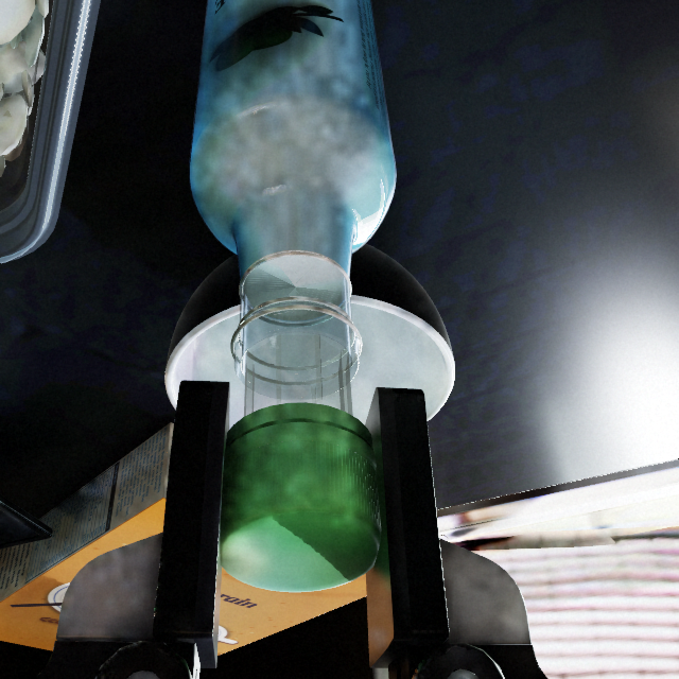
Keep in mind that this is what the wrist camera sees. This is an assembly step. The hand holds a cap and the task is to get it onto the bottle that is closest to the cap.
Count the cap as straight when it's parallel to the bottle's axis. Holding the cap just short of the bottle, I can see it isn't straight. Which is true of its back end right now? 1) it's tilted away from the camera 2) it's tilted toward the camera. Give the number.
2

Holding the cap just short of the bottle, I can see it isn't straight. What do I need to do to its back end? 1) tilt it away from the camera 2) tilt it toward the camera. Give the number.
1

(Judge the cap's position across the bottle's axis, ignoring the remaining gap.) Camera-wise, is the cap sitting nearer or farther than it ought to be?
nearer

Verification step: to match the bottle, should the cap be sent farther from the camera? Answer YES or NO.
YES

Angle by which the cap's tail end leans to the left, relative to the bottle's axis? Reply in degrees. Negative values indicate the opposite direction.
0
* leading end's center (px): x=298, y=451
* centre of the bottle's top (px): x=298, y=428
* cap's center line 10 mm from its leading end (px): x=298, y=504
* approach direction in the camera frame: [-0.05, -0.79, 0.61]
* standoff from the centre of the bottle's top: 9.9 mm
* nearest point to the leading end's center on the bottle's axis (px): x=299, y=477
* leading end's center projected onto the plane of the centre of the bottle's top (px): x=297, y=400
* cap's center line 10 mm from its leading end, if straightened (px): x=299, y=508
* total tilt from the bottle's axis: 8°
